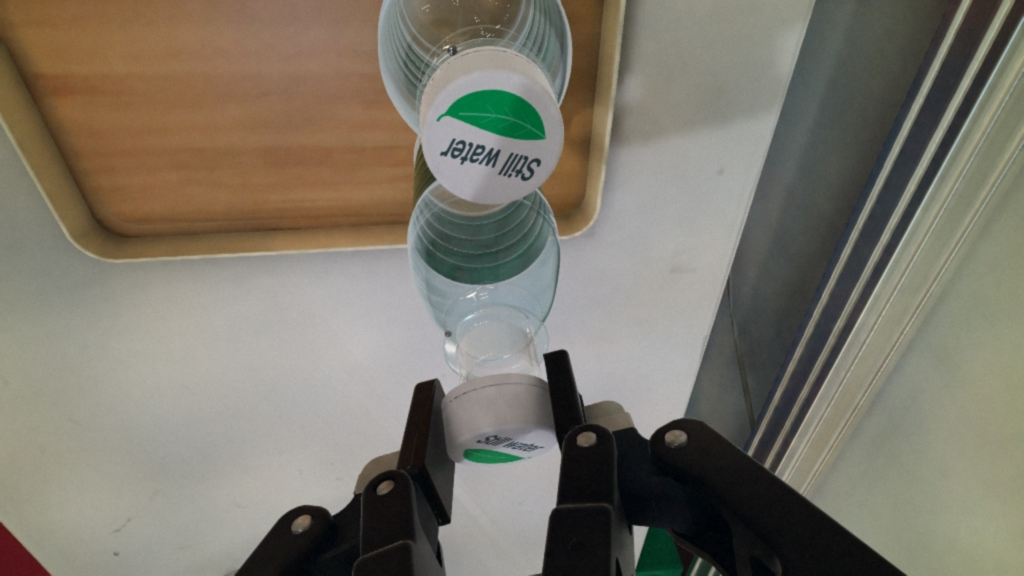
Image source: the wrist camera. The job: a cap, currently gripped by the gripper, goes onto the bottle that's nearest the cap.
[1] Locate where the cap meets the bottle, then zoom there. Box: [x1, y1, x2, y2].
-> [410, 310, 570, 470]
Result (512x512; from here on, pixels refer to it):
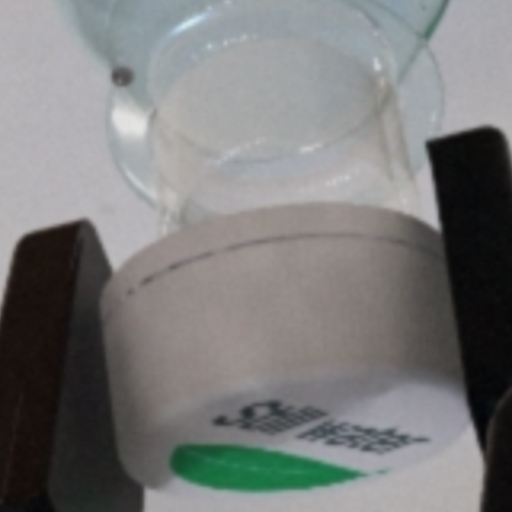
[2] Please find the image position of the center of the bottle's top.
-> [290, 232]
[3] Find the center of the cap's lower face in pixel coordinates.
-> [277, 283]
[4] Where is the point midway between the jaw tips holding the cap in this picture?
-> [280, 251]
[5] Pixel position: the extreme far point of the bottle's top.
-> [301, 320]
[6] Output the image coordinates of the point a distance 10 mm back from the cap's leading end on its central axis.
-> [292, 386]
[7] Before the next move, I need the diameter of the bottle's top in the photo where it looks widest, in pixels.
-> 267
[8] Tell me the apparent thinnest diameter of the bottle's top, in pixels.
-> 185
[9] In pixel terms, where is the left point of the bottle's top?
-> [157, 249]
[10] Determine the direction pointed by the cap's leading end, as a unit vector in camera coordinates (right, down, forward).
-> [-0.15, -0.81, 0.56]
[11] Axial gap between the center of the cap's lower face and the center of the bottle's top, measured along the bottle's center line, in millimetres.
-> 6.5 mm
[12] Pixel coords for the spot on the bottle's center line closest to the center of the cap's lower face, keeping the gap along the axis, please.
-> [297, 284]
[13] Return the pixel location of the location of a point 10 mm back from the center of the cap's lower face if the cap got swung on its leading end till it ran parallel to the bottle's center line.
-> [287, 369]
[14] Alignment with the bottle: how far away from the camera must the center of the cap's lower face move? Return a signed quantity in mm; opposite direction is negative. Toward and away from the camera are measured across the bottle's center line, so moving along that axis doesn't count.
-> 0.5
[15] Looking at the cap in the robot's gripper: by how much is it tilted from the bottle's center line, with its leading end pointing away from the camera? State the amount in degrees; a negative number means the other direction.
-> -18.0
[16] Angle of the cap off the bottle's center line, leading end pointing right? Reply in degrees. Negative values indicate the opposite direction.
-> -1.3
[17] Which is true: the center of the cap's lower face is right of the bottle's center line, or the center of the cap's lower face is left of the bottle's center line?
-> left
